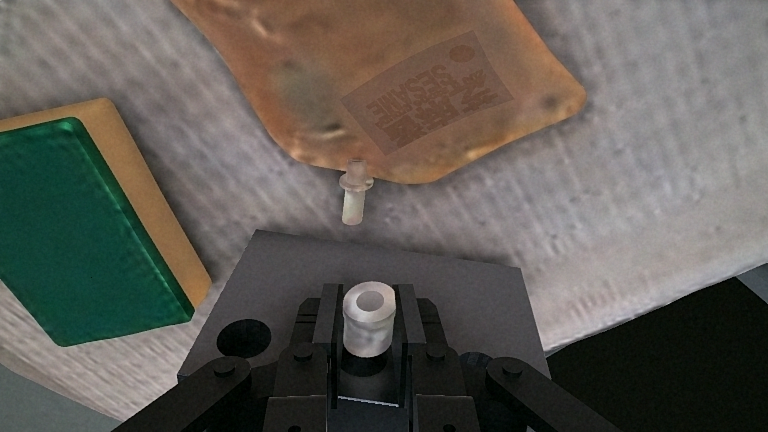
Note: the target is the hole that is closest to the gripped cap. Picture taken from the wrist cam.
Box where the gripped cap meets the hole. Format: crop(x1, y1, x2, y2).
crop(320, 260, 440, 380)
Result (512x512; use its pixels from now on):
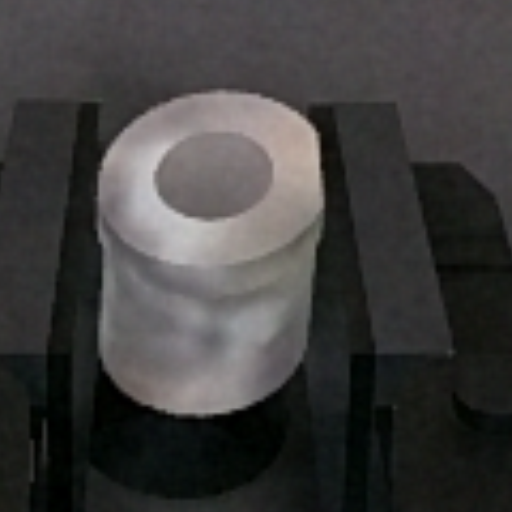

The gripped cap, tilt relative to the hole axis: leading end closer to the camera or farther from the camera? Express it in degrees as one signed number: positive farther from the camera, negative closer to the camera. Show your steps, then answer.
If it were straight, the gripped cap would be seen about 44° from end-on
It's seen about 42° from end-on
Its back end leans 44 - 42 = 2° closer to the camera, so its leading end points farther from the camera
Answer: 2

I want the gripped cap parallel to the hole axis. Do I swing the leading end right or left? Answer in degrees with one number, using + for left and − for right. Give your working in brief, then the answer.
Leading end at (198, 343)
10 mm back along its center line: (205, 253)
If it were straight, that would be at (212, 251)
The difference has a component of 6.6 px left
At about 13.03 px/mm, that's 6.6 / 13.03 = 0.5 mm
Its back end leans asin(0.5 / 10) = 3° that way, so its leading end points right
Answer: 3

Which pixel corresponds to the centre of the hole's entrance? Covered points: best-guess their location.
(177, 406)

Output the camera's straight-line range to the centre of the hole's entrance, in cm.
17.6 cm

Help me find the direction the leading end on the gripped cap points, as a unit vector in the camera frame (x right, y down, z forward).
[-0.07, 0.83, 0.55]

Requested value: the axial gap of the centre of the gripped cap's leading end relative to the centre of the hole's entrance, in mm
8.1 mm

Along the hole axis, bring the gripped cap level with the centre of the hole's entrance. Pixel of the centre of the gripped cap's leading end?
(188, 413)
